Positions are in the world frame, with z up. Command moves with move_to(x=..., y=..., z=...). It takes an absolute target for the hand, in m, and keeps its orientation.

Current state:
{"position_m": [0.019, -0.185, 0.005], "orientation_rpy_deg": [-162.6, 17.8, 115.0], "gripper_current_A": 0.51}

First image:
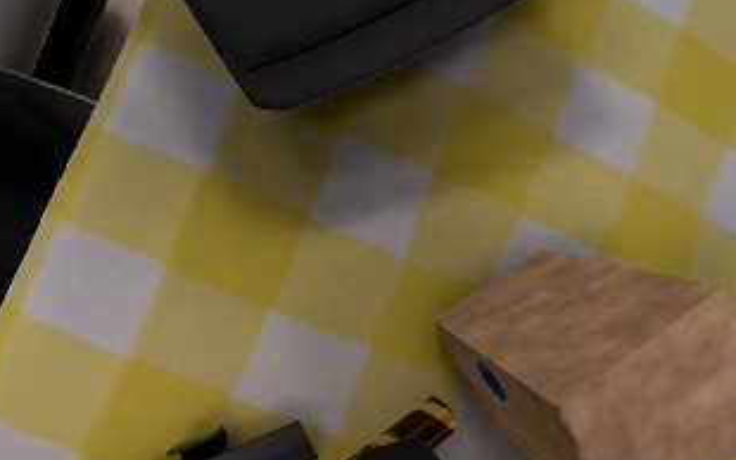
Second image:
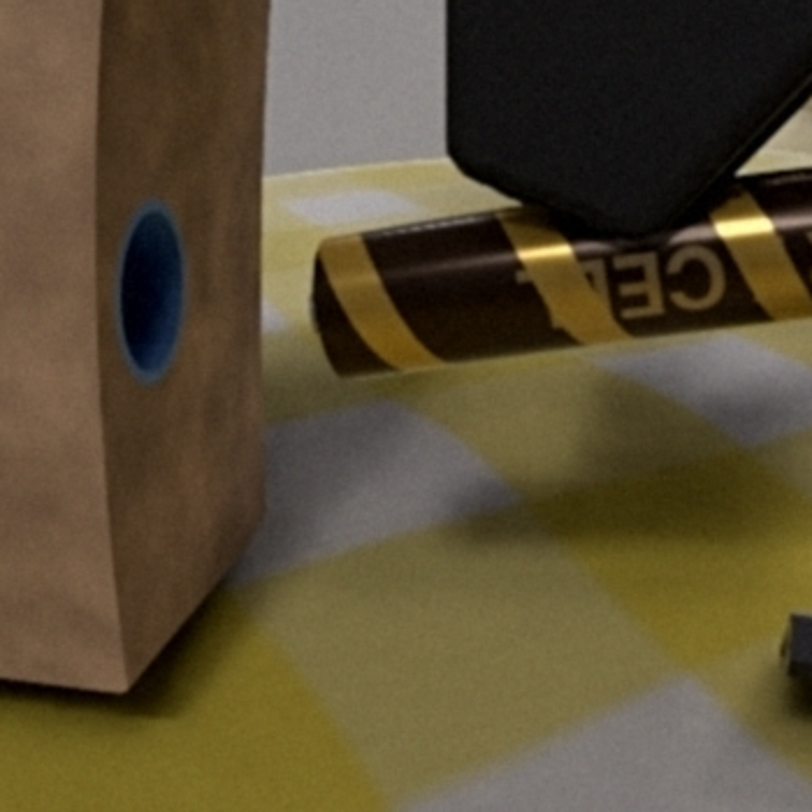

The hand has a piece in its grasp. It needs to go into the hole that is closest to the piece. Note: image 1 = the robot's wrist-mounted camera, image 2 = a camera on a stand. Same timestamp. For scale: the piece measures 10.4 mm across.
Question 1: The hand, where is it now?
[0.019, -0.185, 0.005]

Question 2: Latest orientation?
[-162.6, 17.8, 115.0]

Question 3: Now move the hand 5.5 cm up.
move_to(x=0.019, y=-0.185, z=0.060)
